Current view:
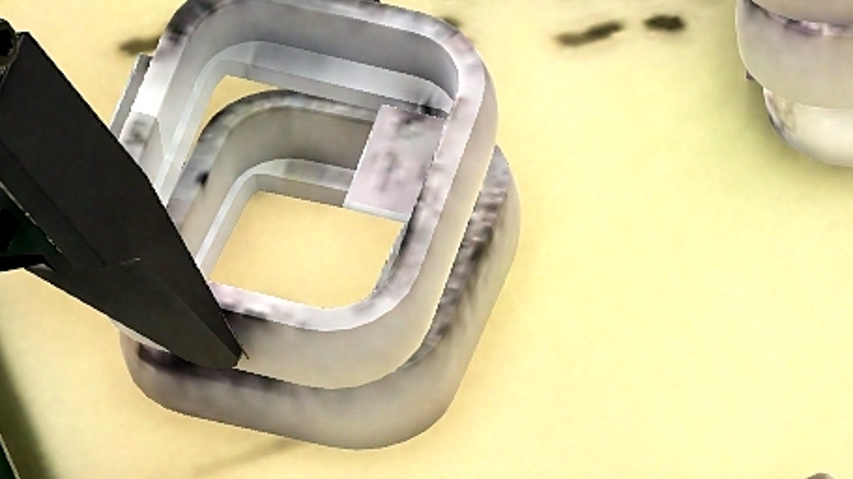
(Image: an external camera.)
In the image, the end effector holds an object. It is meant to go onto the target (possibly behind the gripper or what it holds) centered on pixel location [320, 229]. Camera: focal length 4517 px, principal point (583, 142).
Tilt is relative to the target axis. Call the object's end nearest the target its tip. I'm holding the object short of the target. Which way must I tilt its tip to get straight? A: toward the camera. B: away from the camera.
A
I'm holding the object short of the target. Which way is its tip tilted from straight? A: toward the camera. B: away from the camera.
B
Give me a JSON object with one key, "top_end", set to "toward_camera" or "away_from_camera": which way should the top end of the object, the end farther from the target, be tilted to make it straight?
{"top_end": "away_from_camera"}
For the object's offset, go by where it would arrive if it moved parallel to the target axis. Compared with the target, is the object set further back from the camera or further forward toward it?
Further forward
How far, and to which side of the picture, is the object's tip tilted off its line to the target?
2° to the right
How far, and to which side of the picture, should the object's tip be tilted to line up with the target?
2° to the left
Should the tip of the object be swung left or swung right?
It should be swung left.
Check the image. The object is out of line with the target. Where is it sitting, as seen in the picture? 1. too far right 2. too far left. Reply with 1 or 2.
2
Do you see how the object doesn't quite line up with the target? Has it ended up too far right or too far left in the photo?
It's ended up too far left.
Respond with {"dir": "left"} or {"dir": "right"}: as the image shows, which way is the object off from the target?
{"dir": "left"}
